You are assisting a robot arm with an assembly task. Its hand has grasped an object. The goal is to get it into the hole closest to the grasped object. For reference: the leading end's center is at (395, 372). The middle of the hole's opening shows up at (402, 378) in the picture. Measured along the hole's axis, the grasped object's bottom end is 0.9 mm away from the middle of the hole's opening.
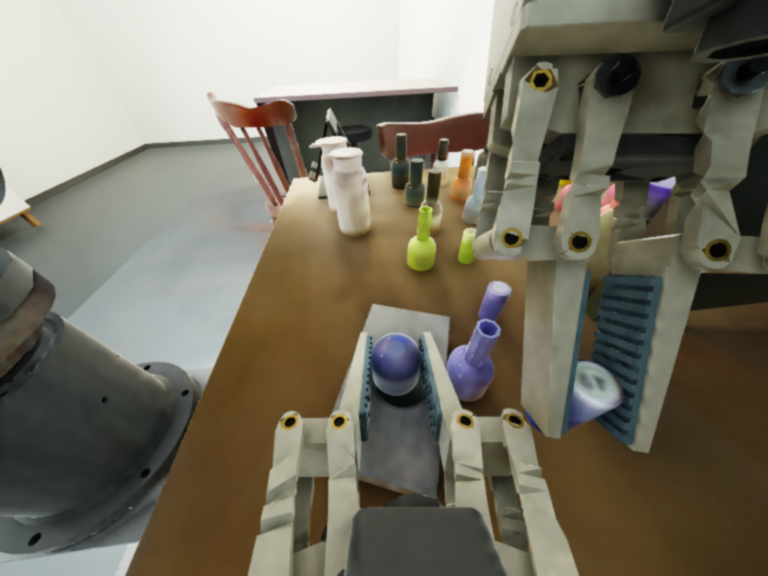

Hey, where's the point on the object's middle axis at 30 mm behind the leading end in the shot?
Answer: (395, 351)
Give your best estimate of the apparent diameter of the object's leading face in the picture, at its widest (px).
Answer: 46 px
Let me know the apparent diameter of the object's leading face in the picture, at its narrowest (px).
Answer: 45 px
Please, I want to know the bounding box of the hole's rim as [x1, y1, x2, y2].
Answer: [374, 353, 430, 407]
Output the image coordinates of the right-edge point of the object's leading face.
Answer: (418, 374)
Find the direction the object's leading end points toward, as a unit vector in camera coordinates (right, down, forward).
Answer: [0.03, 0.66, 0.75]
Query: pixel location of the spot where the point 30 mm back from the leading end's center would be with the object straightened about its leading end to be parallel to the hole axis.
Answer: (396, 347)
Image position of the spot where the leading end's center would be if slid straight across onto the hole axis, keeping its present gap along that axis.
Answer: (402, 377)
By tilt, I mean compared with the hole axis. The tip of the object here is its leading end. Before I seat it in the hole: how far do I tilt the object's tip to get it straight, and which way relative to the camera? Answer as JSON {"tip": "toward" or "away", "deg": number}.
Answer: {"tip": "toward", "deg": 4}
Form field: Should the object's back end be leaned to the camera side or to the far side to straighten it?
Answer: The back end should be leaned 4° to the far side.
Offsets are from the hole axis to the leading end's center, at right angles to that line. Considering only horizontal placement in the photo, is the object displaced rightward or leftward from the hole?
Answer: It's displaced leftward.
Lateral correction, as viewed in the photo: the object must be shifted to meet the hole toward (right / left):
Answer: Right
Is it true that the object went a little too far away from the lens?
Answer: Yes
